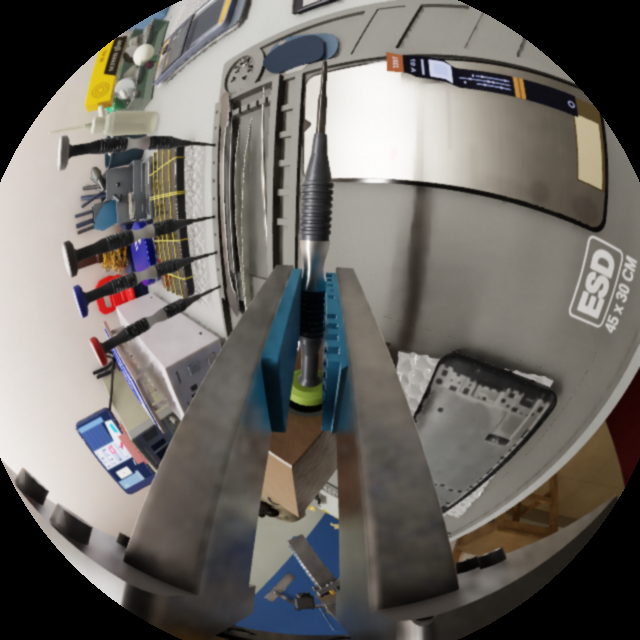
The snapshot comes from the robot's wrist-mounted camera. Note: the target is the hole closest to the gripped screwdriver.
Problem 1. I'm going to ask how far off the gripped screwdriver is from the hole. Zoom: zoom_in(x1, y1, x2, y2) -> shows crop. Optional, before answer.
zoom_in(150, 200, 420, 470)
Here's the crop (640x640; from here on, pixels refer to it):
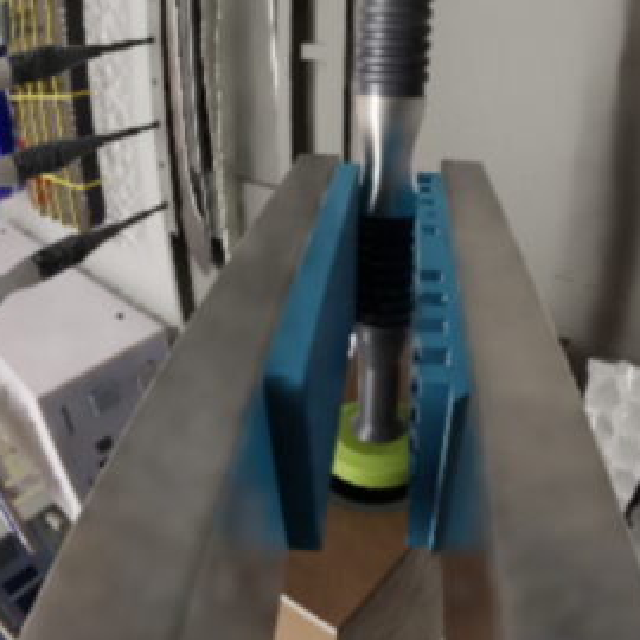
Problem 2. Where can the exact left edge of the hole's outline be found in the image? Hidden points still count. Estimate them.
[315, 459]
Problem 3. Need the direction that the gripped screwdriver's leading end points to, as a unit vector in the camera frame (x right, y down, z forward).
[-0.05, 0.91, 0.41]
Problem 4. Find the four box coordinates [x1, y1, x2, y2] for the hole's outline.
[315, 422, 433, 504]
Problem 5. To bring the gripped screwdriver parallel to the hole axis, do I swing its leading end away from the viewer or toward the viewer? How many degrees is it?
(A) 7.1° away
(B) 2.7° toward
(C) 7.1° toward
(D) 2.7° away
D
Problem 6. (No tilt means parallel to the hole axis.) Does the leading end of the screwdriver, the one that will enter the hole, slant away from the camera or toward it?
toward
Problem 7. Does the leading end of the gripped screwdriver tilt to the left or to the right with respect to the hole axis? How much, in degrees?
1.2° left
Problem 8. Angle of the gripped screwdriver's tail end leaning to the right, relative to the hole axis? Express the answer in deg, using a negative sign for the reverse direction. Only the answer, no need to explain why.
1.2
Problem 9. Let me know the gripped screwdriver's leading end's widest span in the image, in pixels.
113
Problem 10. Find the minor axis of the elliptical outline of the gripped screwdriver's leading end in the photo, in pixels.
74
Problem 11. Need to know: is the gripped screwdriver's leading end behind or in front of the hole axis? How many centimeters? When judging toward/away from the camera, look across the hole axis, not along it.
0.03 cm behind
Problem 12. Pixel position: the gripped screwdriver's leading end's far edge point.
[377, 417]
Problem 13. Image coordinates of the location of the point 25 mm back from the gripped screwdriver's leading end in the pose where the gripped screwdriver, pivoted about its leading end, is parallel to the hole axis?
[378, 329]
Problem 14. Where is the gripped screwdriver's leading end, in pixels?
[377, 451]
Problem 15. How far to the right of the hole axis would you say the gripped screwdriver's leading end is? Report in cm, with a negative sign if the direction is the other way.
0.04
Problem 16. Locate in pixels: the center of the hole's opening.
[374, 460]
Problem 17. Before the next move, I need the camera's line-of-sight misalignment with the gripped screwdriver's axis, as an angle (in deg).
48.7
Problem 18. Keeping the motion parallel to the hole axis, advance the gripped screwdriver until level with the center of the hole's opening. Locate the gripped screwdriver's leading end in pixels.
[377, 459]
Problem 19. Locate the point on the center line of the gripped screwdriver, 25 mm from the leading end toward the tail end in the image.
[381, 325]
